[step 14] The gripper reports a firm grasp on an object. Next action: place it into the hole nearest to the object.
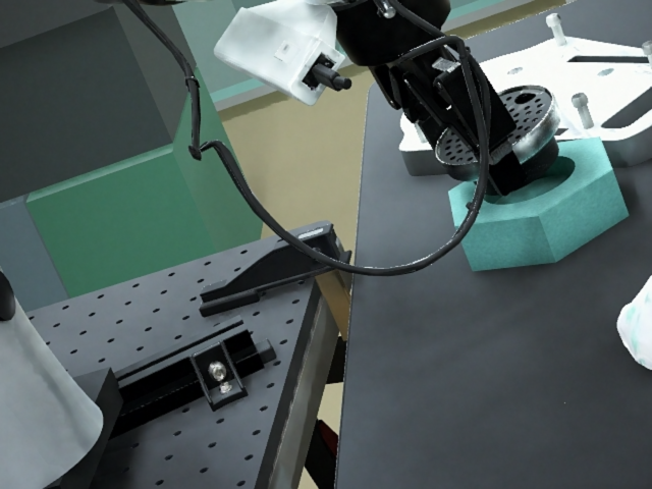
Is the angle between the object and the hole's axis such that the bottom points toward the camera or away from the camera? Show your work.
Bottom at x=518, y=167
10 mm back along its center line: x=511, y=155
If it were straight, that would be at x=513, y=154
The difference has a component of 0.4 px toward the camera
At about 0.53 px/mm, that's 0.4 / 0.53 = 0.8 mm
Its tail end leans asin(0.8 / 10) = 5° that way, so its bottom points away from the camera
Answer: away

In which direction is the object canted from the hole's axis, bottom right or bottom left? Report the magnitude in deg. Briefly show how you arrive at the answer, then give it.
Bottom at x=518, y=167
10 mm back along its center line: x=511, y=155
If it were straight, that would be at x=513, y=154
The difference has a component of 2.2 px left
At about 1.49 px/mm, that's 2.2 / 1.49 = 1.5 mm
Its tail end leans asin(1.5 / 10) = 9° that way, so its bottom points right
Answer: right, 9°

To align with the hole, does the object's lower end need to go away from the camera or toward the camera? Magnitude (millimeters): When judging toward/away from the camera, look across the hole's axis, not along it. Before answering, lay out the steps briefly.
Bottom at x=518, y=167, hole at x=528, y=179
Gap along the axis ≈ 8.4 mm
Pushed straight in, it lands at x=522, y=178
Its miss has a component of 3.7 px away from the camera
Scale that way ≈ 0.55 px/mm
Offset = 3.7 / 0.55 = 6.7 mm
Answer: toward, 6.7 mm

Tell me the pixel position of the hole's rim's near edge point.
x=534, y=197

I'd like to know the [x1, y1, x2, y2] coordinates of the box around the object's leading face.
[477, 139, 559, 195]

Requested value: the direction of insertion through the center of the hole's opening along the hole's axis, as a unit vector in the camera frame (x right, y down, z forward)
[0.36, 0.86, 0.37]

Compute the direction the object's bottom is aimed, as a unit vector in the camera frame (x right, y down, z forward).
[0.49, 0.77, 0.41]

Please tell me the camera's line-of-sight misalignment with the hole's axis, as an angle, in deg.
68°

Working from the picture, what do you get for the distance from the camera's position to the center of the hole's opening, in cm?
145.7 cm

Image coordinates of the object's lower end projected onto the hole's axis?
x=524, y=169

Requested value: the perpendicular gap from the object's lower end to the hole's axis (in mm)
7.5 mm
